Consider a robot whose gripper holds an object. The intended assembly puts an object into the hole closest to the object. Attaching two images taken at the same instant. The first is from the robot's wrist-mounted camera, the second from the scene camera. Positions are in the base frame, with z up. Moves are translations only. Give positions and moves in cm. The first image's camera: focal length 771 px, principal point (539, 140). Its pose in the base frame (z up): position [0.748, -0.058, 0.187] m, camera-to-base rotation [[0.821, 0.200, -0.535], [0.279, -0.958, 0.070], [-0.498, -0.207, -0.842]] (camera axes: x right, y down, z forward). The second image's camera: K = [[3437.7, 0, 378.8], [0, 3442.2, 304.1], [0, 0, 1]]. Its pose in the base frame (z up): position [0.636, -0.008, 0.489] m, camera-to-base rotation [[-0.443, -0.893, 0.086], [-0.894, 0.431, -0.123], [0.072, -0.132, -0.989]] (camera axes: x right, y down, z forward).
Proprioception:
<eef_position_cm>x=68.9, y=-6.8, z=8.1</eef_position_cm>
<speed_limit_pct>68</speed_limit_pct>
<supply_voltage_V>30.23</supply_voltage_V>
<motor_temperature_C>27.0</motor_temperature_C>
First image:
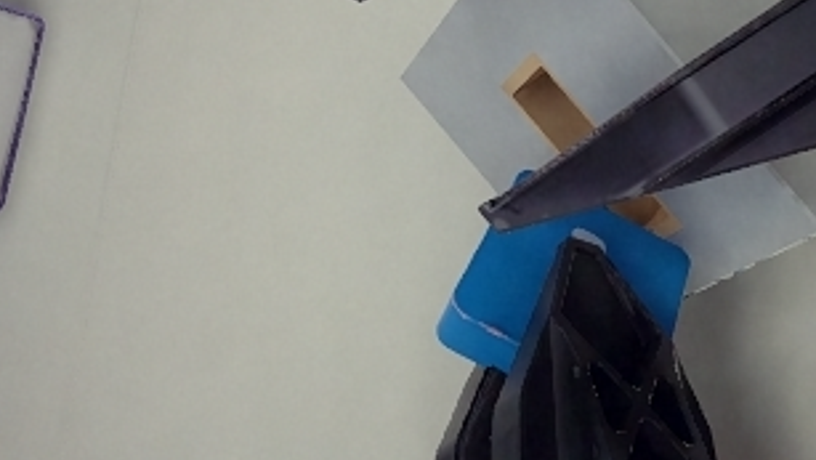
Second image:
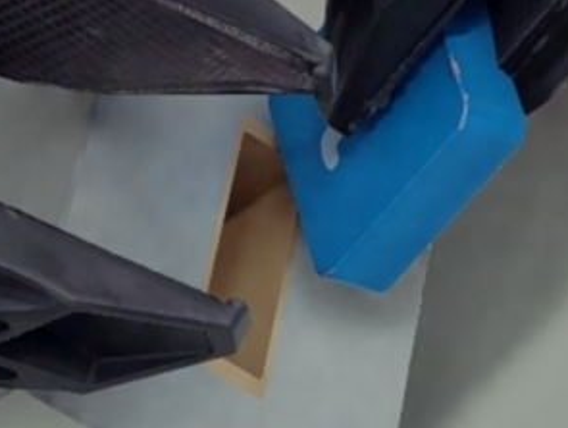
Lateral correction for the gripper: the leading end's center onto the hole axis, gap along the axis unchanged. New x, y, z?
x=68.6, y=-5.9, z=8.8
